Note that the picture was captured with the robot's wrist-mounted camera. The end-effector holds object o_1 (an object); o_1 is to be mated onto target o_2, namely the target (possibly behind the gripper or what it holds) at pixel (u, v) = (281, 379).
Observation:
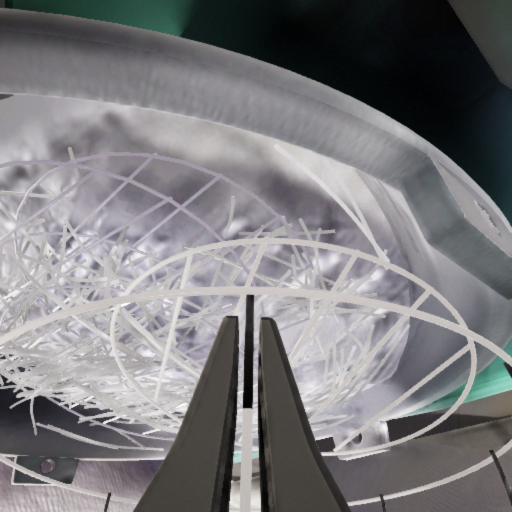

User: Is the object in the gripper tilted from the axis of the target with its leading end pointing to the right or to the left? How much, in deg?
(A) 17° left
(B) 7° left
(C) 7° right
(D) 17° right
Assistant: B
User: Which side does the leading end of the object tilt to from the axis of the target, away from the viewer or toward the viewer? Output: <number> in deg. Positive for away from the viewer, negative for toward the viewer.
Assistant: -4
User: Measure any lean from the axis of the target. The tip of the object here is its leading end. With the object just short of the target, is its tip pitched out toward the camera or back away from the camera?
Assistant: Out toward the camera
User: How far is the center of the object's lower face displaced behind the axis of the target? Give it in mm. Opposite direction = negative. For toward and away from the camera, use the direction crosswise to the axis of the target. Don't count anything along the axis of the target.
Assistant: 12
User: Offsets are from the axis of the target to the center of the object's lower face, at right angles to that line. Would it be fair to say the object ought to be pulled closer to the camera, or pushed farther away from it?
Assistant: pulled
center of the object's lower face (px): (243, 448)
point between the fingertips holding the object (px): (249, 327)
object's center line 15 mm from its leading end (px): (242, 483)
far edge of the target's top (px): (269, 452)
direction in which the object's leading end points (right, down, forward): [0.01, -0.71, 0.71]
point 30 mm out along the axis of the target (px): (276, 436)
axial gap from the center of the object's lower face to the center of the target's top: 33 mm
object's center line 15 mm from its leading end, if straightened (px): (238, 482)
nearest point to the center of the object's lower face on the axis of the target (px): (275, 442)
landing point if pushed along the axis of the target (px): (253, 387)
